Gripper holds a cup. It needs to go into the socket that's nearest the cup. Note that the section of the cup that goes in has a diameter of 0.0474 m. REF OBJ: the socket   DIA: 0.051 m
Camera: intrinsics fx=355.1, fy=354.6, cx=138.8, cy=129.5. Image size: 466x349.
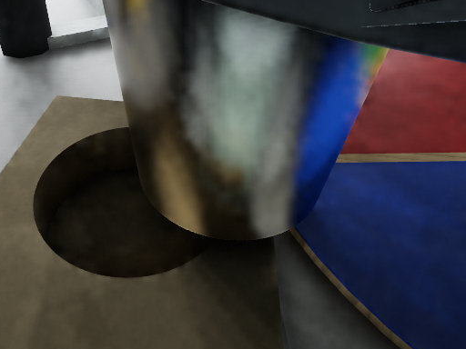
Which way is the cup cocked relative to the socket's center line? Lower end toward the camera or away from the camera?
Toward
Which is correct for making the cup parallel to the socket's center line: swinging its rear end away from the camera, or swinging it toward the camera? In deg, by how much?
Toward, 3 deg
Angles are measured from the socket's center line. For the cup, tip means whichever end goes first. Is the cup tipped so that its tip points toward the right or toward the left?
Its tip points toward the right.
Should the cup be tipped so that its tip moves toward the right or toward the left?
Its tip should move toward the left.
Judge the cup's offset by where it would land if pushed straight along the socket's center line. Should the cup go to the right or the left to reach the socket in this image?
The left
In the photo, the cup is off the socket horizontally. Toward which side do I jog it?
The left side
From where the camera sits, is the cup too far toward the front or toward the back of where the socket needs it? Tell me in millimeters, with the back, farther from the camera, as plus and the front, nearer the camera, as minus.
+4.3 mm
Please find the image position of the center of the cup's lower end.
(224, 172)
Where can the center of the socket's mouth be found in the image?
(131, 186)
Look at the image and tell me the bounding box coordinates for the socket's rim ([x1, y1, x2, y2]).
[33, 127, 230, 277]
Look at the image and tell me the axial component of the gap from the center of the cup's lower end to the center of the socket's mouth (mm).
2.9 mm
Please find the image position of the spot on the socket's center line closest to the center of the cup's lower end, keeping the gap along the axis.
(130, 178)
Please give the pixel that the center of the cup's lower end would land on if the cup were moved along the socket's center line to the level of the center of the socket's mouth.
(223, 179)
